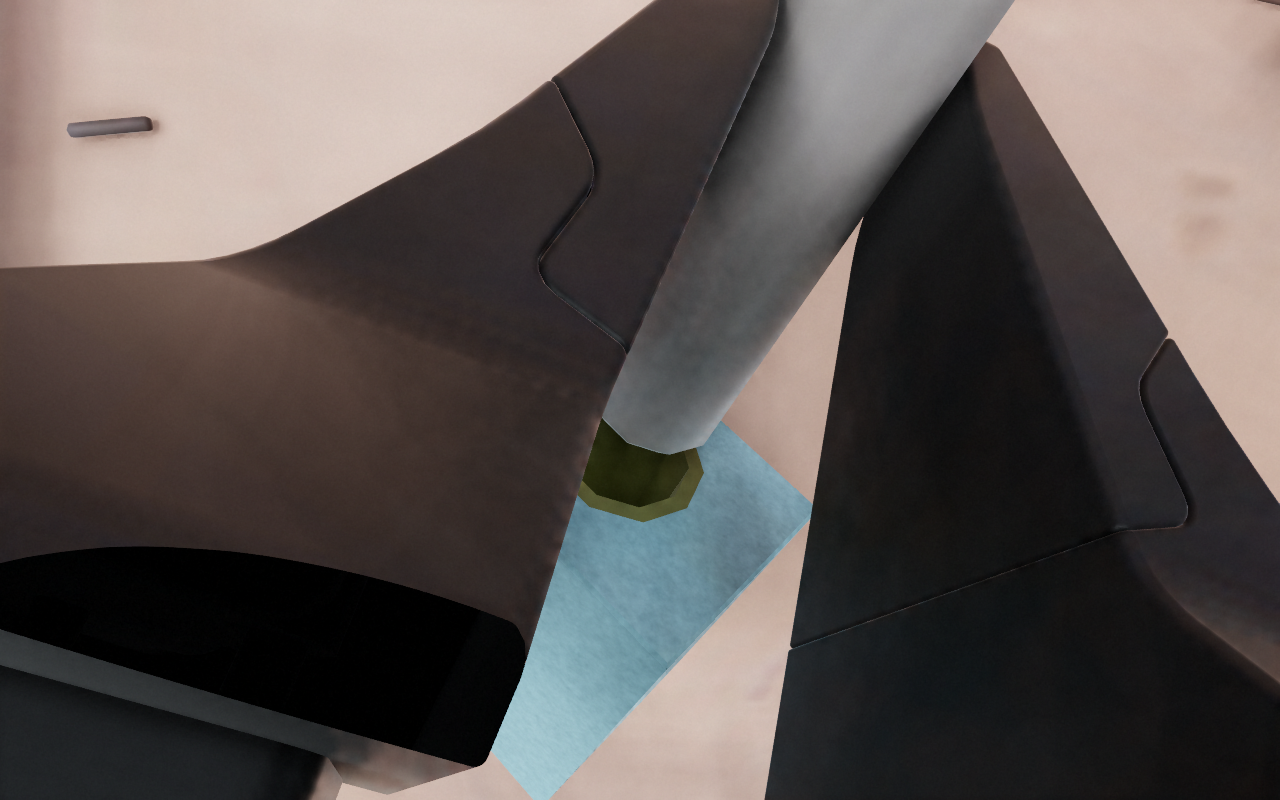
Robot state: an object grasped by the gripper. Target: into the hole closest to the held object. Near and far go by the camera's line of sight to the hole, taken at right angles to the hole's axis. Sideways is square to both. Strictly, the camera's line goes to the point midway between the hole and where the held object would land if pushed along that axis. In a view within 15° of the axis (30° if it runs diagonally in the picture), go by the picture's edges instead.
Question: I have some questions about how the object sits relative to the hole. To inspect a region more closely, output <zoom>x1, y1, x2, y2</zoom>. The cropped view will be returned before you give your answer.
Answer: <zoom>410, 0, 1130, 720</zoom>
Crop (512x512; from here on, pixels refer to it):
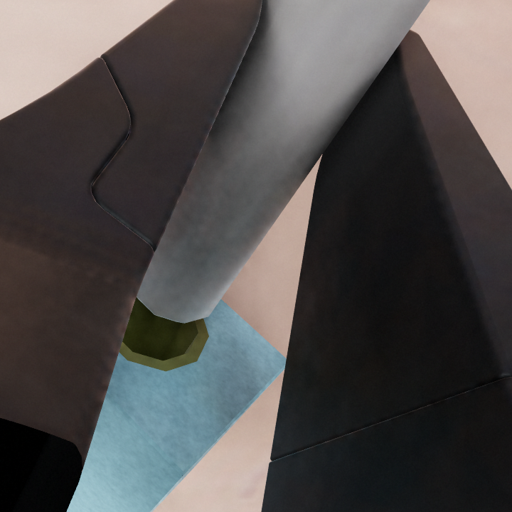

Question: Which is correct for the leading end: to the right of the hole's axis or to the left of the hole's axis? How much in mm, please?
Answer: 0.1 mm right

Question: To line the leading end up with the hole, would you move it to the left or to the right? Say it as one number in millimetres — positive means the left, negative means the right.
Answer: 0.1

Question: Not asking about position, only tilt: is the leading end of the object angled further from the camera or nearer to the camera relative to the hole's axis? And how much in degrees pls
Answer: 1° further

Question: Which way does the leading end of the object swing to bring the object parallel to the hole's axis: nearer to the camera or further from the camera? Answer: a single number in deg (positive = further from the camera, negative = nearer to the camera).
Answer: -1

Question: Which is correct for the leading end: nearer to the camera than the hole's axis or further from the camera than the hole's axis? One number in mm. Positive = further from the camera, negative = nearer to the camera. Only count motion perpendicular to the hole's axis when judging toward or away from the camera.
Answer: 2.8

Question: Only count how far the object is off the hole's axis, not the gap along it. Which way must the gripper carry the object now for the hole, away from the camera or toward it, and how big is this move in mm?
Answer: Toward the camera, 2.8 mm.

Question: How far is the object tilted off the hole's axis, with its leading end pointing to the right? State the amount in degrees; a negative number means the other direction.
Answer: -1
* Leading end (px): (168, 292)
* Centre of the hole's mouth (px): (152, 318)
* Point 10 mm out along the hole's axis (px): (172, 283)
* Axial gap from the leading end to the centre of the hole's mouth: 5.0 mm
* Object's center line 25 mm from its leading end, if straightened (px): (228, 187)
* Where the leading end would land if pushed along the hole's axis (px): (158, 309)
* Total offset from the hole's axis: 2.8 mm
